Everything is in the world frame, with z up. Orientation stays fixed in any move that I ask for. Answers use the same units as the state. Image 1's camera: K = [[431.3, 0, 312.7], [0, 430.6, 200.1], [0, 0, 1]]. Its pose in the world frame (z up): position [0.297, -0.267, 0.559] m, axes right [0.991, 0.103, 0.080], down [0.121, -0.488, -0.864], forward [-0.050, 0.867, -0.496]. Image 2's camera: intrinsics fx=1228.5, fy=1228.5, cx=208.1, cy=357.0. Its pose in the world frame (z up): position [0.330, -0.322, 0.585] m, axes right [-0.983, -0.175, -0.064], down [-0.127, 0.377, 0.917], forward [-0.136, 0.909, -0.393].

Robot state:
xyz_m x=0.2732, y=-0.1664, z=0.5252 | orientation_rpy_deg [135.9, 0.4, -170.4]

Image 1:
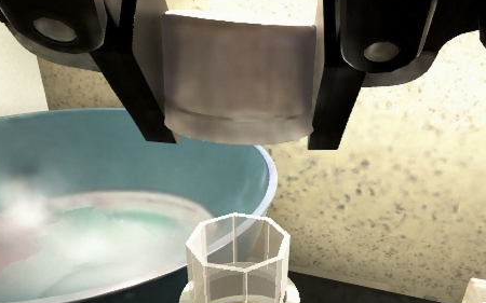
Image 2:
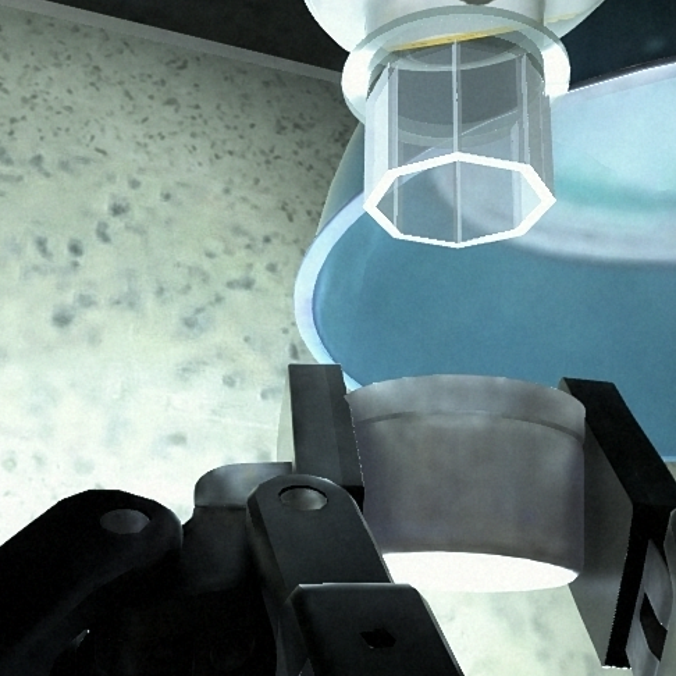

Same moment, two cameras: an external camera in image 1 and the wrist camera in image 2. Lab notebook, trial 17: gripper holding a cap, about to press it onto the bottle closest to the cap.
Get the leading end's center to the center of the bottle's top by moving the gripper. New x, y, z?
x=0.2721, y=-0.1645, z=0.4935
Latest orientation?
[135.9, 0.4, -170.4]
